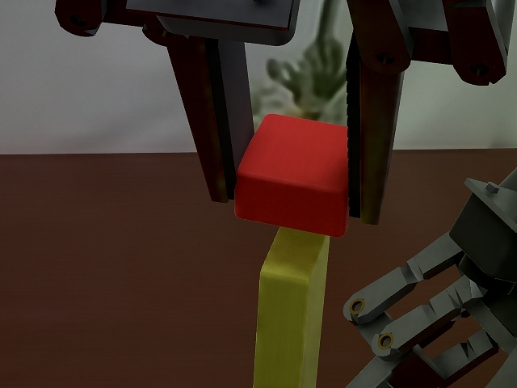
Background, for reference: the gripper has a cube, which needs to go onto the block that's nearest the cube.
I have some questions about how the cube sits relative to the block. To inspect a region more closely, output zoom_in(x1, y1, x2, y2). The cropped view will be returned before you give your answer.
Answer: zoom_in(190, 130, 400, 340)
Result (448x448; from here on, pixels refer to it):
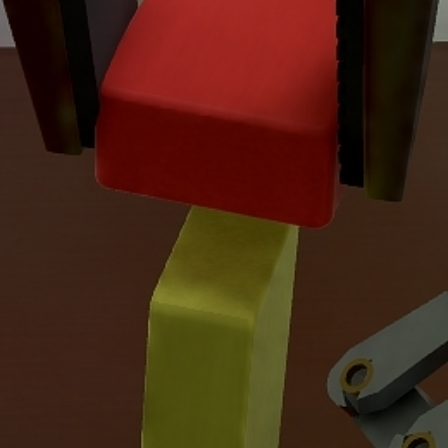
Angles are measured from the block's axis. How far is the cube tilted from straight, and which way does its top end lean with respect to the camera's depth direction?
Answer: 4 degrees, top end toward the camera
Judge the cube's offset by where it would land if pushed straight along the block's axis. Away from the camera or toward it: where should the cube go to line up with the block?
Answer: Toward it
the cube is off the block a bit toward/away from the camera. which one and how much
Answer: away, 4 mm
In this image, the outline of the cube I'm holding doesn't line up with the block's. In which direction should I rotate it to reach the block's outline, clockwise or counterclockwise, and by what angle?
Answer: Counterclockwise, 2°.
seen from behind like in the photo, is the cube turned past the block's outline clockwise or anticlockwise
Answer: clockwise
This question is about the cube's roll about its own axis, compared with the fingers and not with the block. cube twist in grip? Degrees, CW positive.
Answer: +4°
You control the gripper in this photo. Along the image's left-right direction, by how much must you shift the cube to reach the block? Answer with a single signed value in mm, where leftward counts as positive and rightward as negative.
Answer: +1 mm
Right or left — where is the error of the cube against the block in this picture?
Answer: Right
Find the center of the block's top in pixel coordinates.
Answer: (228, 245)
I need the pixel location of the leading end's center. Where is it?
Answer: (241, 142)
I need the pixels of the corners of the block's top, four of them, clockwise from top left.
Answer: (202, 176), (303, 194), (255, 318), (147, 298)
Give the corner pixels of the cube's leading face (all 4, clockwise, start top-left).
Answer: (161, 56), (385, 97), (328, 236), (90, 189)
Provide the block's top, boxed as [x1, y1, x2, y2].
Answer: [147, 176, 303, 318]
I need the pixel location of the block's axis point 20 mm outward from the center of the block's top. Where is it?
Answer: (237, 110)
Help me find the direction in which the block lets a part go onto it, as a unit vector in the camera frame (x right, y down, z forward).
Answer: [-0.04, 0.84, 0.54]
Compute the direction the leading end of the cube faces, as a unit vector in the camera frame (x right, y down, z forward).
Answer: [-0.01, 0.80, 0.59]
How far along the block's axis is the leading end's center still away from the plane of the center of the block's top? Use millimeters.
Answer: 13 mm
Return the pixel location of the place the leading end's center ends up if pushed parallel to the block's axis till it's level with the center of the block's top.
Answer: (235, 226)
